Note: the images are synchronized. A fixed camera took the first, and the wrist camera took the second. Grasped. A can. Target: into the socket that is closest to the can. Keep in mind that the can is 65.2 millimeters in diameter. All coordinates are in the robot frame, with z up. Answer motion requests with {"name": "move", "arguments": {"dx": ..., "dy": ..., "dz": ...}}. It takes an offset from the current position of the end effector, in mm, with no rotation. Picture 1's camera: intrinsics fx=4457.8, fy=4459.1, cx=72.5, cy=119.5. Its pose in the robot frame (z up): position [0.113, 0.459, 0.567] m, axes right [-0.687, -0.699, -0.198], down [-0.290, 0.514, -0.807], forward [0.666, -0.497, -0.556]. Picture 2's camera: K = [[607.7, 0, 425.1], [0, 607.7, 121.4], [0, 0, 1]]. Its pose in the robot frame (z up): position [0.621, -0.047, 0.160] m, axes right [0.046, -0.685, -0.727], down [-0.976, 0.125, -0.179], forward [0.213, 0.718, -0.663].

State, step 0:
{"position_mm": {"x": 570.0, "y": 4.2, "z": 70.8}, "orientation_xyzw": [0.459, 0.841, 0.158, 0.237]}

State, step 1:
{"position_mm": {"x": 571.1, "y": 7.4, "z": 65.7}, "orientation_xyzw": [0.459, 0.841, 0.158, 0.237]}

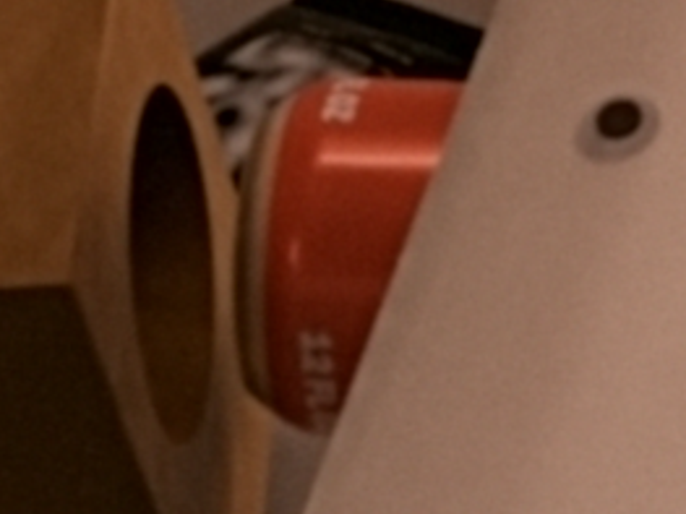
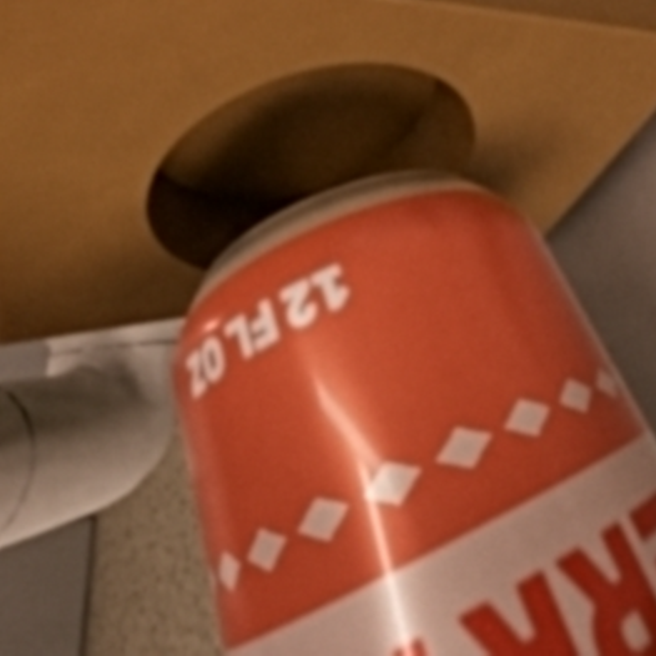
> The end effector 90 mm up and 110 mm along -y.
{"name": "move", "arguments": {"dx": 0.0, "dy": -110.0, "dz": 90.0}}
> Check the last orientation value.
[0.459, 0.841, 0.158, 0.237]
